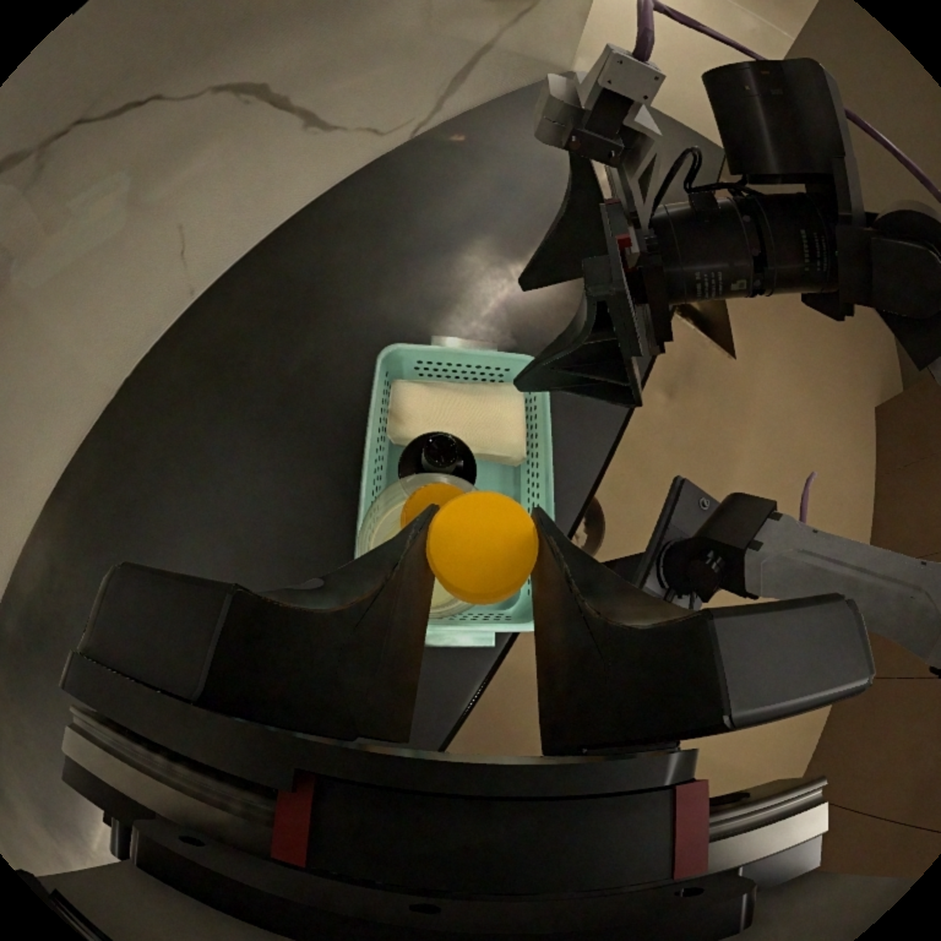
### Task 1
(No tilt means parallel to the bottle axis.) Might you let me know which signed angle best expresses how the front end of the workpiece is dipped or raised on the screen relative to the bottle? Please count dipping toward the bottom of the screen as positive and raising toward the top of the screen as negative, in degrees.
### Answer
+8°

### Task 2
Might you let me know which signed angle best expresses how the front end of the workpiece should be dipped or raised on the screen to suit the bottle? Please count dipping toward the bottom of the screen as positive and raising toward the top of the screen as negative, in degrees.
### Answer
-8°

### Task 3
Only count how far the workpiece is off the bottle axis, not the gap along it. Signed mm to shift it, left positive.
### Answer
12.1 mm

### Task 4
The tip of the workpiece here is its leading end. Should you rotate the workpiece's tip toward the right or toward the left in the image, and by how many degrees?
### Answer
Toward the left, 10°

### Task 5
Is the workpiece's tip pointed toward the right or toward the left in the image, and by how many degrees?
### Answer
Toward the right, 10°

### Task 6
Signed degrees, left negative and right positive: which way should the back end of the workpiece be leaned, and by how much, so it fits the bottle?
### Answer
+10°

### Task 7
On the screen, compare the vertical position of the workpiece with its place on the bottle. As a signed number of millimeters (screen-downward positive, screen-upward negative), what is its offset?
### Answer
+16.4 mm

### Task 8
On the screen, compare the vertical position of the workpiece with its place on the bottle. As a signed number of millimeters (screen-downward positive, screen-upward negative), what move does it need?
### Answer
-16.4 mm
